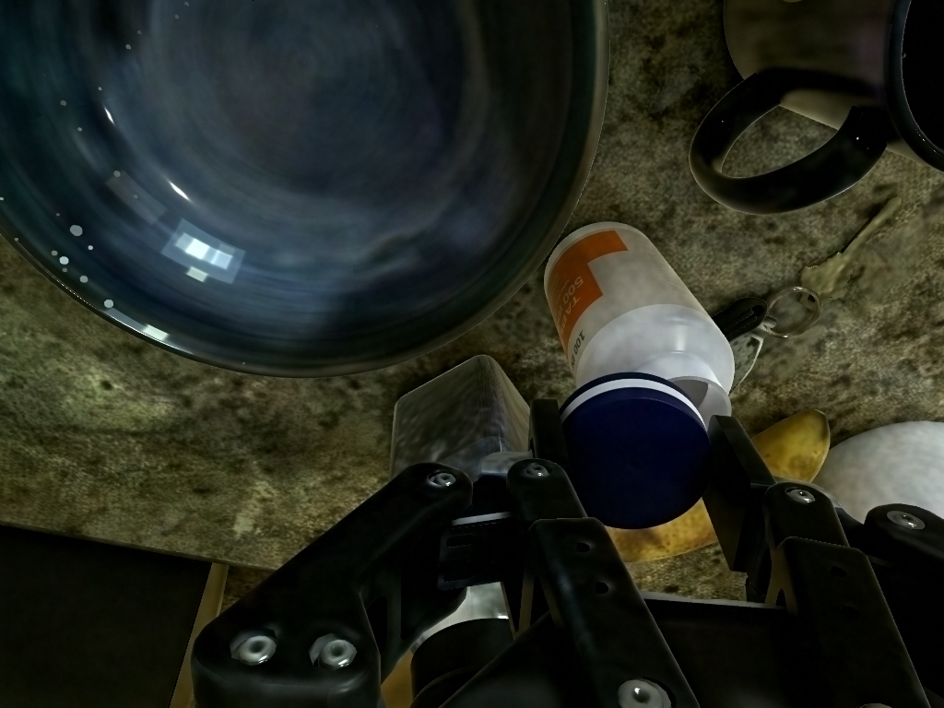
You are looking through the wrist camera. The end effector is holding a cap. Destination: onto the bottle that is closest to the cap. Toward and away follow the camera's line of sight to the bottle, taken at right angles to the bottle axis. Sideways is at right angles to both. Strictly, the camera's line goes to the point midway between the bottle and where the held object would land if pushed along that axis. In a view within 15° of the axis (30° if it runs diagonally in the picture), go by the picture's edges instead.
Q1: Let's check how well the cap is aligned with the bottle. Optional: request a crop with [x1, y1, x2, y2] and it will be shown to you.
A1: [460, 230, 840, 610]
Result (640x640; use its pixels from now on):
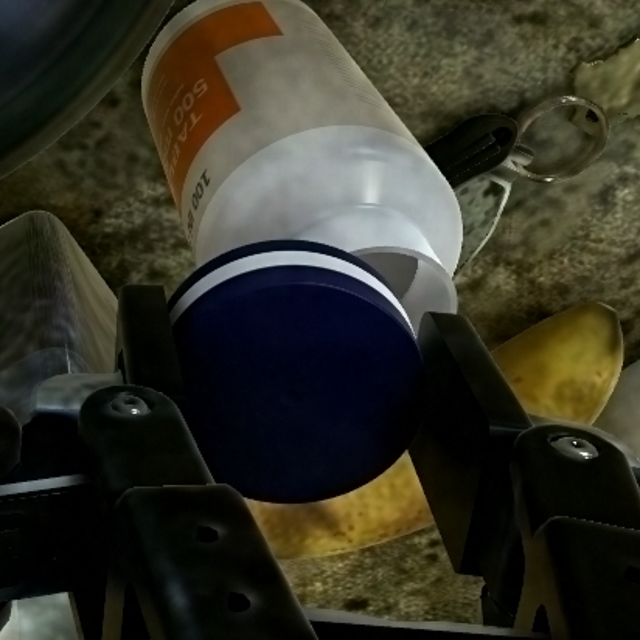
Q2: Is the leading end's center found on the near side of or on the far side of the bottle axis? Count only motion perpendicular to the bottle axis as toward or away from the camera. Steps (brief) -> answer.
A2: Leading end at (280, 352), bottle at (367, 321)
Gap along the axis ≈ 15.7 mm
Pushed straight on, it lands at (257, 294)
Its miss has a component of 67.6 px to the near side
Scale that way ≈ 4.45 px/mm
Offset = 67.6 / 4.45 = 15.2 mm
Final answer: Near side
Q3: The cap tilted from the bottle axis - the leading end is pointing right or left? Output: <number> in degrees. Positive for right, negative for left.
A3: +4
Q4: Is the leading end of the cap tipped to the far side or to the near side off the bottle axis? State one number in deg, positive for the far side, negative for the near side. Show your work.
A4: If it were straight, the cap would be seen about 42° from end-on
It's seen about 32° from end-on
Its rear end leans 42 - 32 = 10° to the near side, so its leading end points to the far side
Final answer: +10
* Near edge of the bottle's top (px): (338, 255)
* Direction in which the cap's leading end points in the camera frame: [0.10, -0.40, 0.91]
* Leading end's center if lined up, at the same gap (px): (398, 379)
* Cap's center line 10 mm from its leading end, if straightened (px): (297, 394)
